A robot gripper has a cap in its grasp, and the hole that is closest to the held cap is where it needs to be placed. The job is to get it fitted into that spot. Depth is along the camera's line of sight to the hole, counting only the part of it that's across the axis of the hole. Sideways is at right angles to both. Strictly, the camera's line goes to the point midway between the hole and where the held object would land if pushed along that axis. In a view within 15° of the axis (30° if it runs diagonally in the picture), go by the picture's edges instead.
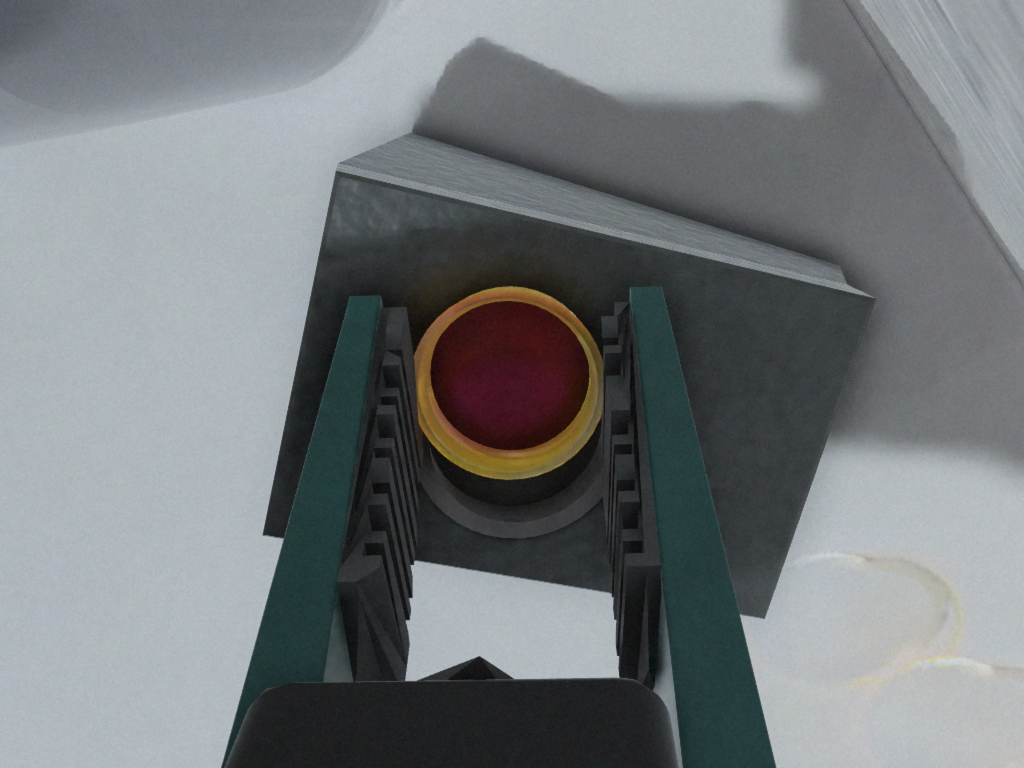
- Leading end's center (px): (510, 369)
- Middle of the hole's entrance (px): (520, 438)
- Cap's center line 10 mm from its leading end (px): (507, 387)
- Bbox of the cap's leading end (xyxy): [426, 285, 595, 450]
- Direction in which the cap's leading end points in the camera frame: [0.04, -0.25, 0.97]
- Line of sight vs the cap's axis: 14°
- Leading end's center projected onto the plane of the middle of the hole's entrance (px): (507, 362)

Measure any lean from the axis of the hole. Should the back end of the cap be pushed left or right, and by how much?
Right, 8°

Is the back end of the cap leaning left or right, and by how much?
Left, 8°

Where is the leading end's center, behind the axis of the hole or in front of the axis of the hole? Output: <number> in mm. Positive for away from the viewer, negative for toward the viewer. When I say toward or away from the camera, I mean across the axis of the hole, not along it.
-12.2

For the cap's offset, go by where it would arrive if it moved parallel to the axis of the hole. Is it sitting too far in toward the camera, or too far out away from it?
Too far in toward the camera

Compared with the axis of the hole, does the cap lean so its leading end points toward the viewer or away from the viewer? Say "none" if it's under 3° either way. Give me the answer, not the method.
Away

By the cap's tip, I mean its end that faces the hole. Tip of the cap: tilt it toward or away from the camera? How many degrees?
Toward, 6°
